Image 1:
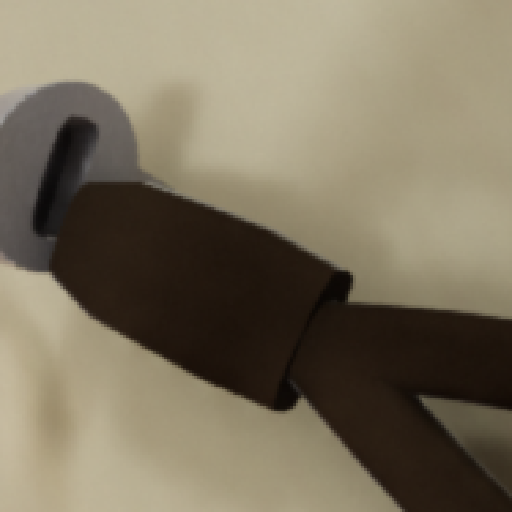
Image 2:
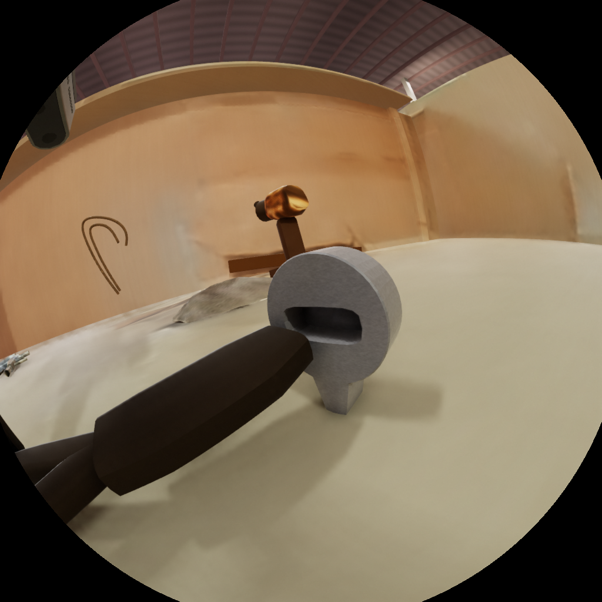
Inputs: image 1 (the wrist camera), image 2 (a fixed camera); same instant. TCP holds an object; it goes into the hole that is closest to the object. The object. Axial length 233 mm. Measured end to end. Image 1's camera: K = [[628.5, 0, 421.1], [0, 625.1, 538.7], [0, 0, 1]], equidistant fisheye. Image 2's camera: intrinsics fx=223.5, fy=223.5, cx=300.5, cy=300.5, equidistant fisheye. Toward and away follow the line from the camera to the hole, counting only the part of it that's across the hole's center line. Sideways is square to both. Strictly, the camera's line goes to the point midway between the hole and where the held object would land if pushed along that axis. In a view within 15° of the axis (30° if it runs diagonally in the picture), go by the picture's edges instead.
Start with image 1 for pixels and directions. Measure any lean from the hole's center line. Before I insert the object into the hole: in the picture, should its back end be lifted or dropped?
Lifted
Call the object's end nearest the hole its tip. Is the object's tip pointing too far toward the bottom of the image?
No
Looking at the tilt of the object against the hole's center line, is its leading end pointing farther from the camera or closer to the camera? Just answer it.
closer
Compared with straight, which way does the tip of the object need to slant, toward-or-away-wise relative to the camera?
Away from the camera
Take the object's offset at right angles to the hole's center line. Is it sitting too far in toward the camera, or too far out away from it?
Too far out away from it
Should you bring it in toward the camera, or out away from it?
In toward the camera
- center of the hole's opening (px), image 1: [65, 177]
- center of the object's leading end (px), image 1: [77, 231]
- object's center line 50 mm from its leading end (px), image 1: [208, 284]
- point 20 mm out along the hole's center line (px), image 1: [109, 181]
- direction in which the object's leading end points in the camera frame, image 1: [-0.87, -0.48, 0.13]
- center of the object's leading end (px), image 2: [287, 342]
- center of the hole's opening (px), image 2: [318, 325]
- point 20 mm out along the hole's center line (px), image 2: [284, 349]
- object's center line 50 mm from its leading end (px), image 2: [179, 413]
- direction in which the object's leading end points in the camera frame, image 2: [0.66, -0.38, 0.65]
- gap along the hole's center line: 4 mm
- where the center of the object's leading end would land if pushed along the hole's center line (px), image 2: [293, 338]
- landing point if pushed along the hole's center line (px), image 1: [69, 230]
